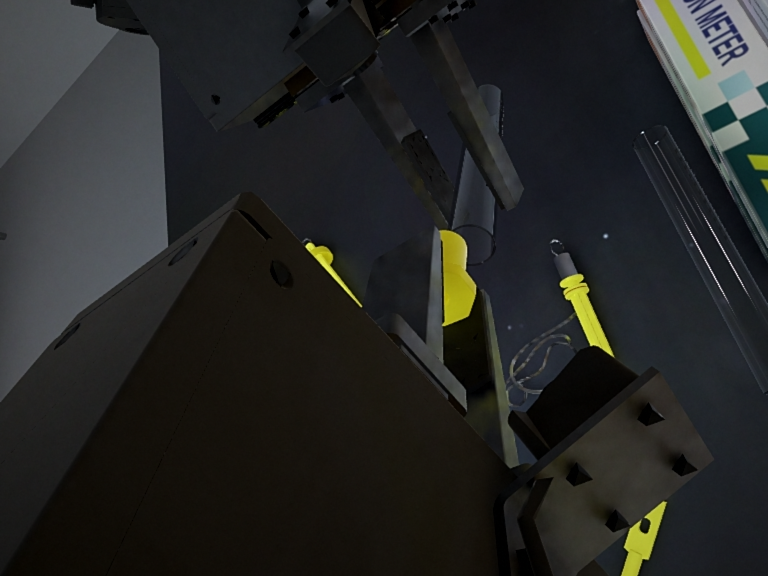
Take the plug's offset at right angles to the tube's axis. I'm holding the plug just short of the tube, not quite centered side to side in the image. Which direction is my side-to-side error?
Leftward.
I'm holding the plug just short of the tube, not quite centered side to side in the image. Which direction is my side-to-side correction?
Rightward.
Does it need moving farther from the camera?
Yes.
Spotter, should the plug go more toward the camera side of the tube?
No
